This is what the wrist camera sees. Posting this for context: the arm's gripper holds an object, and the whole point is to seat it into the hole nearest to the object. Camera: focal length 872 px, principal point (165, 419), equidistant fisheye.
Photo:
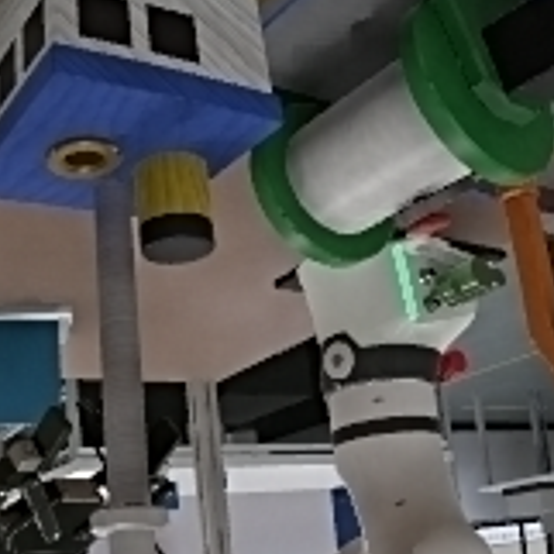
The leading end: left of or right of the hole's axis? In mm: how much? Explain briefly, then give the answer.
Leading end at (111, 182), hole at (84, 162)
Gap along the axis ≈ 5.4 mm
Pushed straight in, it lands at (109, 161)
Its miss has a component of 25.7 px right
Scale that way ≈ 4.55 px/mm
Offset = 25.7 / 4.55 = 5.6 mm
=> Right, 5.6 mm
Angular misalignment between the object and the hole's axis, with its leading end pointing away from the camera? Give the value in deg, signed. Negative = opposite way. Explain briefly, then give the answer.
If it were straight, the object would be seen about 64° from end-on
It's seen about 59° from end-on
Its rear end leans 64 - 59 = 5° closer to the camera, so its leading end points farther from the camera
=> 5
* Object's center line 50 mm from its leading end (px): (123, 401)
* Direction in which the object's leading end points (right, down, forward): [-0.07, -0.96, 0.27]
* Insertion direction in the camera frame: [-0.08, -0.98, 0.18]
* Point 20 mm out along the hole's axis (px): (89, 245)
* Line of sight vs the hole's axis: 62°
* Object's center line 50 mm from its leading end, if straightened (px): (128, 406)
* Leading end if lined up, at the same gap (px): (85, 183)
